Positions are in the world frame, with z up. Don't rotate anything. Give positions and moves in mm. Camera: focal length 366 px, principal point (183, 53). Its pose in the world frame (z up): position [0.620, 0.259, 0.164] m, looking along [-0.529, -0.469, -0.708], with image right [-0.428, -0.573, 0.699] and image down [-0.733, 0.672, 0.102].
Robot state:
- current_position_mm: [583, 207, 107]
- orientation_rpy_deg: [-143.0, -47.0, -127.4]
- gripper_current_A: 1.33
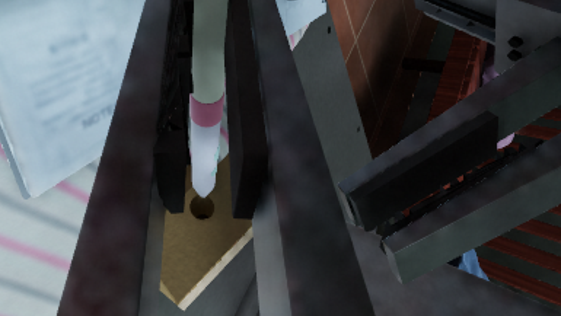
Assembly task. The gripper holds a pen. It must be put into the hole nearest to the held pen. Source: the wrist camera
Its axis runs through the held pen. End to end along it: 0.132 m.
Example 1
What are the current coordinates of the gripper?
[583, 207, 107]
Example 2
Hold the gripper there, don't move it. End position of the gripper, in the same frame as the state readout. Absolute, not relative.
[583, 207, 107]
